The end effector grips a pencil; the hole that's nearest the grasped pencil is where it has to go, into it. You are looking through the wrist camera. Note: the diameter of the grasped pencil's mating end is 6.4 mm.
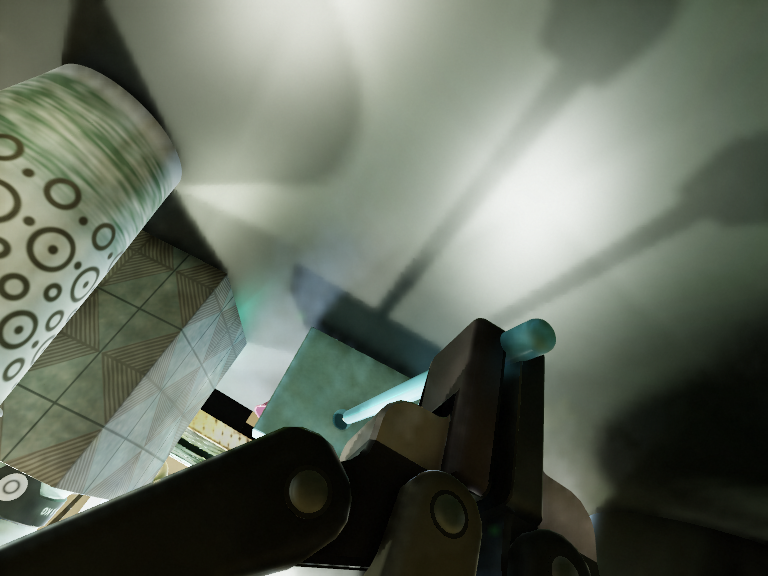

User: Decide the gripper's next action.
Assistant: Tilt the pencil's rear end 4° up in the image, pivoting on its leading end. Then push it straight in.
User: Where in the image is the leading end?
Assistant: (343, 419)
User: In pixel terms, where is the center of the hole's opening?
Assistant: (342, 419)
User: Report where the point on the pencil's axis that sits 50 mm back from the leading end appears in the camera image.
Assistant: (367, 409)
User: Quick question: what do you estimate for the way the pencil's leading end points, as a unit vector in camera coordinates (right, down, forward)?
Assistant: [-0.30, 0.37, 0.88]
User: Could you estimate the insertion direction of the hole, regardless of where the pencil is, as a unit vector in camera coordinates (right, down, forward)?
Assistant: [-0.28, 0.44, 0.85]
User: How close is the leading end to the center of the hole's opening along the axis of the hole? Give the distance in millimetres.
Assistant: Hard to tell from nearly end-on: roughly 0 to 8 mm. A look from the side would help.
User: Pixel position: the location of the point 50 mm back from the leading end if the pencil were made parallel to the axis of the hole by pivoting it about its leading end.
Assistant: (366, 400)
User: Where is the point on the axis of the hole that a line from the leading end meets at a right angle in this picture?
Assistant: (342, 418)
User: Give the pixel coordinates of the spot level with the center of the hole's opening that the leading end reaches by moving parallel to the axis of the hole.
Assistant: (343, 419)
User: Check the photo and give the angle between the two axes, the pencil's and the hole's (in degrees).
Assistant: 4°
